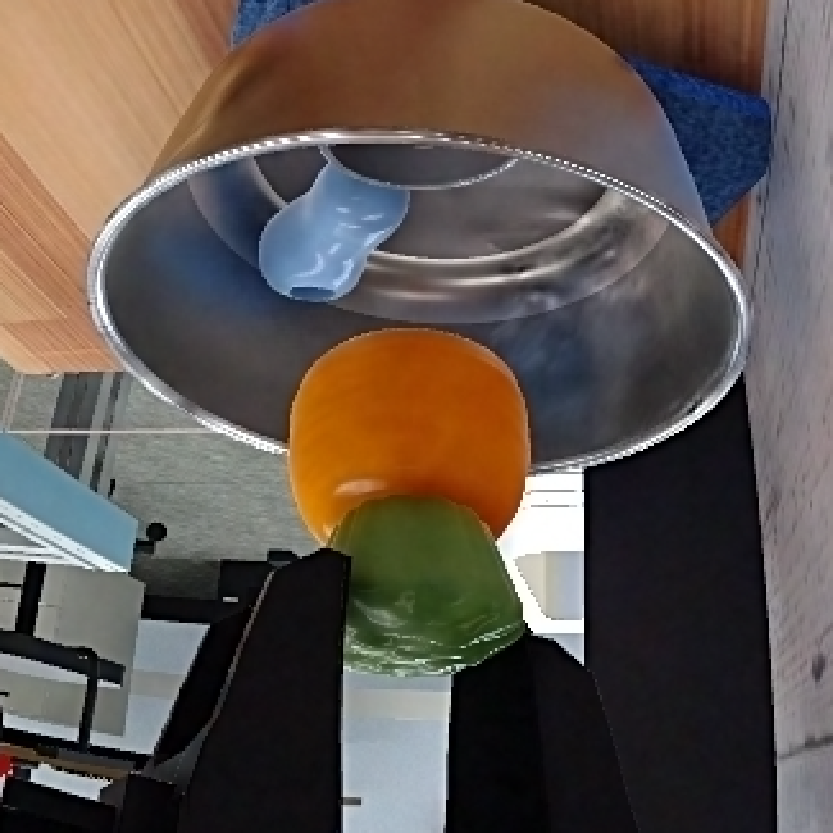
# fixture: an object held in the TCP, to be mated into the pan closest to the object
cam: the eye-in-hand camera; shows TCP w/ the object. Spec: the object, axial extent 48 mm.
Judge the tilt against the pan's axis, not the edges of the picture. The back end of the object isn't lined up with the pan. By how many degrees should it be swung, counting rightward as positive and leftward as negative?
-2.9°

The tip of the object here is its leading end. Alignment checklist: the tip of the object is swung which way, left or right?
left

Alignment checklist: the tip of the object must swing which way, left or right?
right

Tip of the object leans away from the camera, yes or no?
Yes

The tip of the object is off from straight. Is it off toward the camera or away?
away
